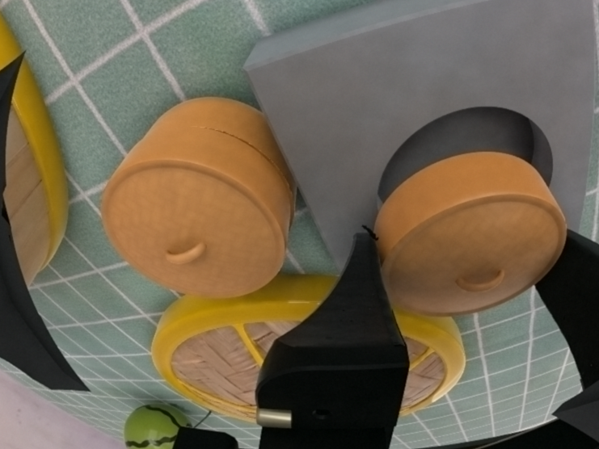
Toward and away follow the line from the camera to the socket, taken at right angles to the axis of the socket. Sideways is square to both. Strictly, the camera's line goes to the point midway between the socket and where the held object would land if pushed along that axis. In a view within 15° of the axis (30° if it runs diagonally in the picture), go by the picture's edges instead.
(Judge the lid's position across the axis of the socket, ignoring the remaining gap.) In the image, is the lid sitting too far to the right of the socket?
No
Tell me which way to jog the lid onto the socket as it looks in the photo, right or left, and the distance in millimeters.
Right, 6 millimeters
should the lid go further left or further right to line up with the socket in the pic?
further right
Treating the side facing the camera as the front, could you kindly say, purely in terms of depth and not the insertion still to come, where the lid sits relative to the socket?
Behind it
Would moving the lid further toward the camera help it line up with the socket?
Yes
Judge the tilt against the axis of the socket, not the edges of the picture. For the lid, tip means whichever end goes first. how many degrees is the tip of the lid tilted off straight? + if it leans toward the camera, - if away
+3.3°
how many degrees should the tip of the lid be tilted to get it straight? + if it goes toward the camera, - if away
-3.3°
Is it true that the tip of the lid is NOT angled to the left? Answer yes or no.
yes
